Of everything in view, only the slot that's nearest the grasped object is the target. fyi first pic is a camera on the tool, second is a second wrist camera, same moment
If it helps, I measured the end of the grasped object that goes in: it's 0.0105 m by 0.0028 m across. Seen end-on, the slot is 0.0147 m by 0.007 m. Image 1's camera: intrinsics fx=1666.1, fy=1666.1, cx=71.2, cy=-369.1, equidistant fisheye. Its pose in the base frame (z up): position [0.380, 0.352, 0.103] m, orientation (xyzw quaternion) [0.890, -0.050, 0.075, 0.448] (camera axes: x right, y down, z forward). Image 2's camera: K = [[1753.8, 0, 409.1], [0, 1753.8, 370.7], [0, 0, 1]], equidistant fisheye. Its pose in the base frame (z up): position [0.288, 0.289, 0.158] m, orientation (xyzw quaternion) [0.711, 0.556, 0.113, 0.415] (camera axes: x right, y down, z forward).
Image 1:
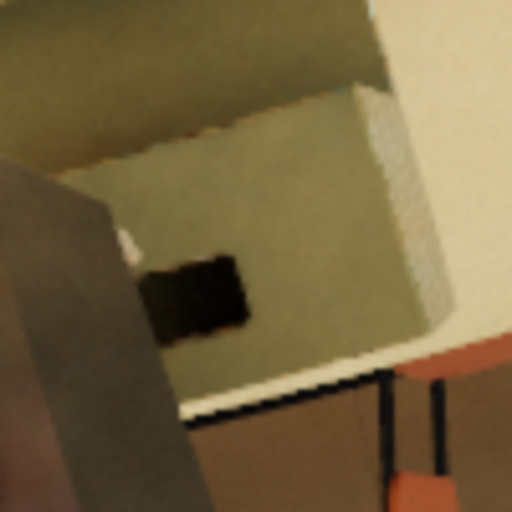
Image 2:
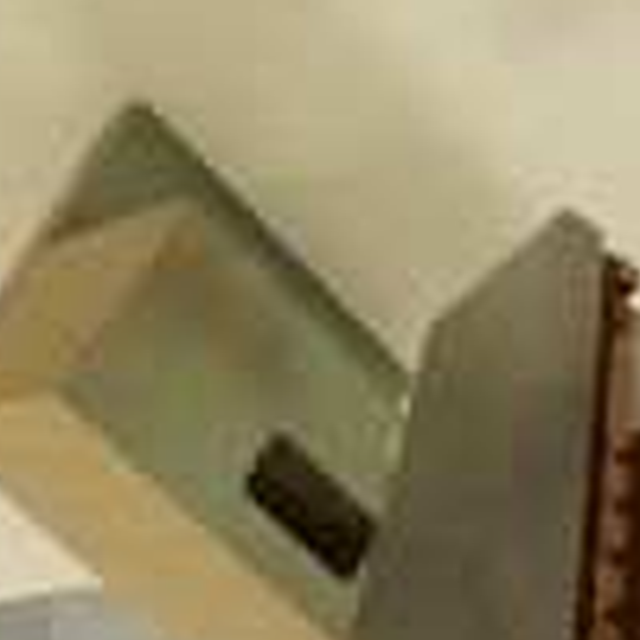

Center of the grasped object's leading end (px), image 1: (121, 255)
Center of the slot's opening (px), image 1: (162, 308)
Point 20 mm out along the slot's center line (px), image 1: (95, 327)
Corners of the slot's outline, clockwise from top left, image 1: (73, 292), (231, 248), (253, 325), (94, 367)
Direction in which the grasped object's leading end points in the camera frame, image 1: [0.47, 0.24, 0.85]
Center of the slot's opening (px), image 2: (313, 507)
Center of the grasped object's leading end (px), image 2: (406, 459)
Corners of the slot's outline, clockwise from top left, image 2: (277, 426), (383, 526), (348, 587), (238, 487)
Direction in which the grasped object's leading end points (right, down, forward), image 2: [-0.49, 0.22, 0.84]
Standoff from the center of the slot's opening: 9.1 mm
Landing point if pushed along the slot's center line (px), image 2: (343, 464)
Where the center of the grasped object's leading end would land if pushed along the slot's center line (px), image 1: (150, 251)
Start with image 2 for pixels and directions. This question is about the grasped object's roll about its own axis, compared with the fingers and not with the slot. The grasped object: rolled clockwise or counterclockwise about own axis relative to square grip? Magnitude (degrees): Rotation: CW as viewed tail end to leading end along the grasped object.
8° counterclockwise
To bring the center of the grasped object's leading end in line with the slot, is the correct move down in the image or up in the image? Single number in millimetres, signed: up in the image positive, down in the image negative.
-3.7
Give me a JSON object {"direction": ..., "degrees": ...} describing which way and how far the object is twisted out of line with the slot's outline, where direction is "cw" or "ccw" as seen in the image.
{"direction": "ccw", "degrees": 18}
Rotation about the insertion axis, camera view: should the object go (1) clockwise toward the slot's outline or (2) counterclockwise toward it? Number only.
1
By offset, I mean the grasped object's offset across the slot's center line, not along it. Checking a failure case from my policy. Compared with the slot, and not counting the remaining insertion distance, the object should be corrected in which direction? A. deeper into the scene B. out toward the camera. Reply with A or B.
B
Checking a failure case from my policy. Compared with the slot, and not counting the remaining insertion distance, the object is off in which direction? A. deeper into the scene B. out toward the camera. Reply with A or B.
A
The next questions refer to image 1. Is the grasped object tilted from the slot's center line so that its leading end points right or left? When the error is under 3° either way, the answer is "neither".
Right
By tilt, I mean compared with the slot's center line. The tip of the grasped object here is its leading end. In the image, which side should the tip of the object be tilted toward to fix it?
Left
